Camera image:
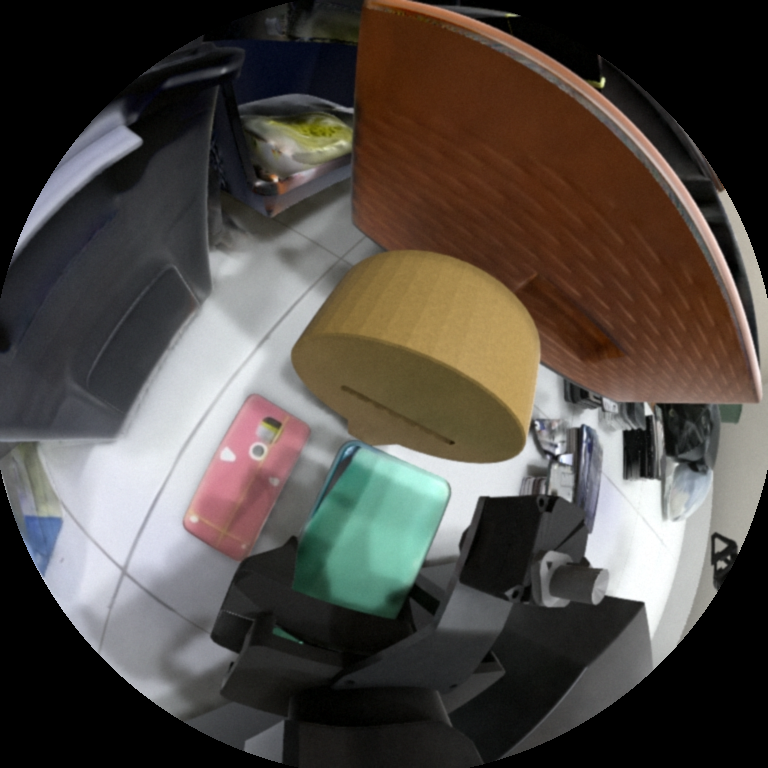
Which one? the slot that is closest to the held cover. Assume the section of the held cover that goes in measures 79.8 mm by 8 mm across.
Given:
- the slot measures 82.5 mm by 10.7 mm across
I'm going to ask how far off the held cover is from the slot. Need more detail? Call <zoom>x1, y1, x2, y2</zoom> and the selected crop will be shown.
<zoom>260, 320, 570, 630</zoom>
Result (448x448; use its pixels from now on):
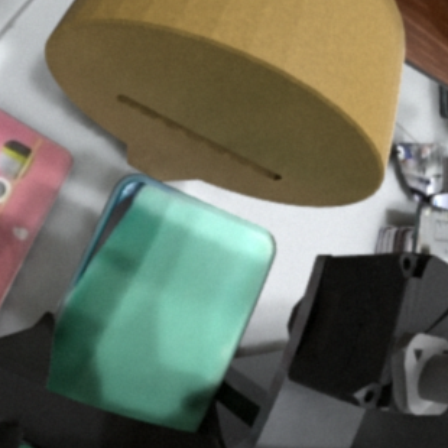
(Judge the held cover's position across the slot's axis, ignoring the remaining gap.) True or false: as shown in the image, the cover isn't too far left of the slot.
True
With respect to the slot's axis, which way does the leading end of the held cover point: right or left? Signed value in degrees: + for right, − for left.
0
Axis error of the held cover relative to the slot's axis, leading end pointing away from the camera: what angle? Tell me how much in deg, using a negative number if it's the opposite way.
-1
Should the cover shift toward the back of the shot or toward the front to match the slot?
Toward the front
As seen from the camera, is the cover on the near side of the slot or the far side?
far
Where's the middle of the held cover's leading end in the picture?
[207, 203]
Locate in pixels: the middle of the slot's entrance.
[202, 140]
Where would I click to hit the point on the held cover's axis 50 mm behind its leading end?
[161, 307]
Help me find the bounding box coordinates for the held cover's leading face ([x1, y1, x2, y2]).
[136, 170, 272, 231]
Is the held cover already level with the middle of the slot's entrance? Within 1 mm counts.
no
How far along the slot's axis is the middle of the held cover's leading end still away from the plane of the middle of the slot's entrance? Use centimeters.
2.3 cm
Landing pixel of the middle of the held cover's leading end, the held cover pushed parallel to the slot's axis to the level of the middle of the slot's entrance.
[225, 157]
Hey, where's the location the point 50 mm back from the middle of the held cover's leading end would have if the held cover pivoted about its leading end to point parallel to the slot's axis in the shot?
[161, 307]
